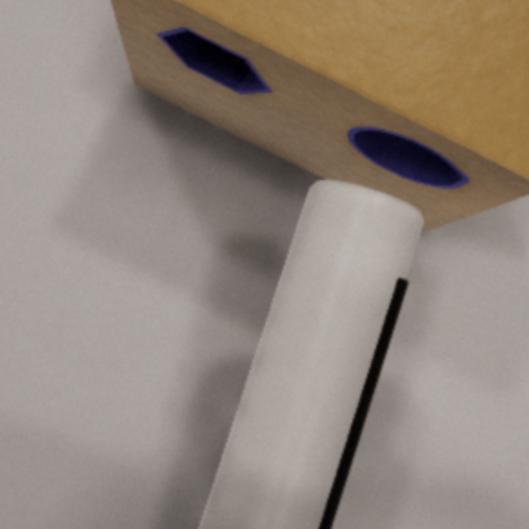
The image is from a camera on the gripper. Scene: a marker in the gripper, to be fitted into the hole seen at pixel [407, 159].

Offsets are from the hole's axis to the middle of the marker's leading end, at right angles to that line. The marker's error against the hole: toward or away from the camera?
Toward
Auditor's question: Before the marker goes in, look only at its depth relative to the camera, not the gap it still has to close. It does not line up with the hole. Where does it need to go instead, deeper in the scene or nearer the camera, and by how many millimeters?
Deeper in the scene, 15 mm
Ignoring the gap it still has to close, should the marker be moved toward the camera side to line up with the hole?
No
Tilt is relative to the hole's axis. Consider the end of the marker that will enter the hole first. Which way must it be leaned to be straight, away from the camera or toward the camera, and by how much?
Away from the camera, 5.9°
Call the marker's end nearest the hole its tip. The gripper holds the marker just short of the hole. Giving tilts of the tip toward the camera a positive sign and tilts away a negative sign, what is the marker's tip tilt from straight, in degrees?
+5.9°
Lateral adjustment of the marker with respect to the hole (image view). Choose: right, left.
Right
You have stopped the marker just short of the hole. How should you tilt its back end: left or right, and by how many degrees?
Left, 7.0°
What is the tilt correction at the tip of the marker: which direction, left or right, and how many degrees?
Right, 7.0°
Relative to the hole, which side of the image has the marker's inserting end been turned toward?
Left
